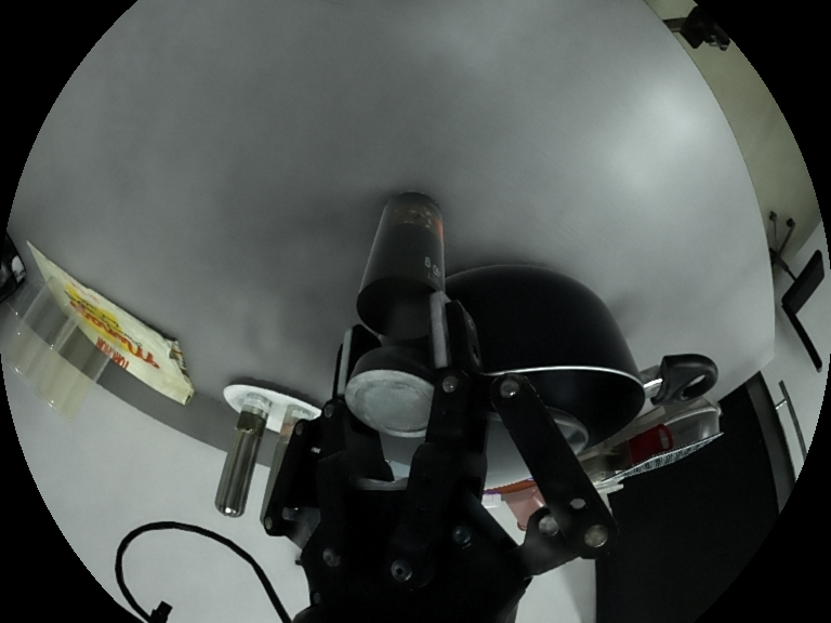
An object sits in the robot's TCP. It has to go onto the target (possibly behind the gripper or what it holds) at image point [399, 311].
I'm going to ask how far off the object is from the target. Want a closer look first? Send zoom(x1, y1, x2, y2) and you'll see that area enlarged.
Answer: zoom(280, 280, 500, 500)
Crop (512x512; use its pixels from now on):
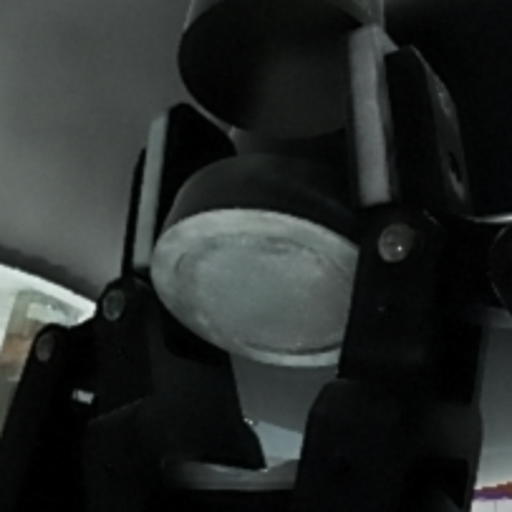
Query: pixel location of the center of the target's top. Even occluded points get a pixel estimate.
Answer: (278, 72)
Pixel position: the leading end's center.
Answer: (284, 242)
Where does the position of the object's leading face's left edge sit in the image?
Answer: (172, 216)
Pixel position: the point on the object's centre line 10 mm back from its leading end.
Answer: (272, 287)
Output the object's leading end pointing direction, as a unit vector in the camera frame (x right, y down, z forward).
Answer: [0.17, -0.56, 0.81]
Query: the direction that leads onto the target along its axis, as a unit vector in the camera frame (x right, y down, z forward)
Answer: [0.06, -0.73, 0.68]
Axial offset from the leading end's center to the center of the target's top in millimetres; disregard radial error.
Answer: 32 mm
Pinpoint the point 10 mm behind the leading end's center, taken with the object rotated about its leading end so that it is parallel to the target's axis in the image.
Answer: (280, 294)
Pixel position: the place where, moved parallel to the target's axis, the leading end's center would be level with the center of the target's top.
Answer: (298, 103)
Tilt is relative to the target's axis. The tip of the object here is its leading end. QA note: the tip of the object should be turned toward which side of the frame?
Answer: Left
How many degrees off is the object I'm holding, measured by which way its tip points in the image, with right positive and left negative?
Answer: 8°
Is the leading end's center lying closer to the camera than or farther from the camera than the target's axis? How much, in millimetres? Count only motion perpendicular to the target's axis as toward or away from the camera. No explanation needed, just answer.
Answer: farther, 9 mm
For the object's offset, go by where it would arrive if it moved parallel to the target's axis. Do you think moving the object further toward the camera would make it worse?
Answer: No
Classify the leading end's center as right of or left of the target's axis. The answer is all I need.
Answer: right
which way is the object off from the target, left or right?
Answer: right
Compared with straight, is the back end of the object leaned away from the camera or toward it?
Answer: Toward the camera
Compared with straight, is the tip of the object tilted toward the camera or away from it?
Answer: The tip is tilted 11° away from the camera.
